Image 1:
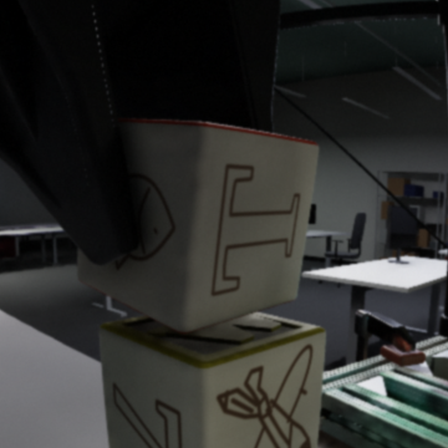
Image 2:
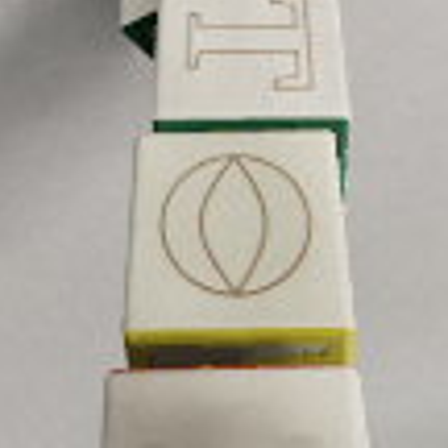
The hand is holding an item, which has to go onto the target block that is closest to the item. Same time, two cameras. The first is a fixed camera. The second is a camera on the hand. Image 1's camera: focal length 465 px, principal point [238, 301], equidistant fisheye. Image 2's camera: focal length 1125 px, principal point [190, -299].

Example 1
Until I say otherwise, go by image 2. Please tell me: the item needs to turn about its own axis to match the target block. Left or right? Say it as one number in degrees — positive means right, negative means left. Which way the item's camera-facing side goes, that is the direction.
5

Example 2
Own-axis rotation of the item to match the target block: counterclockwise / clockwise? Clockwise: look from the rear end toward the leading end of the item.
clockwise

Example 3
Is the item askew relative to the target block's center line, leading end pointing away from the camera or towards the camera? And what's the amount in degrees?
towards, 9 deg

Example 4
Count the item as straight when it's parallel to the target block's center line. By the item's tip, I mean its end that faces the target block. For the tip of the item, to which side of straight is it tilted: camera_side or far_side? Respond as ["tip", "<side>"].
["tip", "camera_side"]

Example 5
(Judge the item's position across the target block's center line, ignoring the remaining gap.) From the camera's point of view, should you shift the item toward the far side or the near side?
The far side

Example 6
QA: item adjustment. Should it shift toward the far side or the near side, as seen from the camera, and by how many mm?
Far side, 7.4 mm
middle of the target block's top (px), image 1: [211, 325]
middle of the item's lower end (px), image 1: [186, 291]
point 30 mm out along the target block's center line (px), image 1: [213, 152]
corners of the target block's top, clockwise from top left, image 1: [95, 322], [216, 300], [330, 326], [202, 366]
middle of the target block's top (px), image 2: [240, 392]
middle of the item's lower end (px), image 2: [242, 404]
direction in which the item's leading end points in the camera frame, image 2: [0.02, -0.67, 0.74]
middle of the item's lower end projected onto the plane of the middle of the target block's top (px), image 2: [242, 363]
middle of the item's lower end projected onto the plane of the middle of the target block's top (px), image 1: [186, 317]

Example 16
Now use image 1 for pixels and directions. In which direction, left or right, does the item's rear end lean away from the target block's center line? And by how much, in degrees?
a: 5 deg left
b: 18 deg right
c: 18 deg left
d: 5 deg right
d
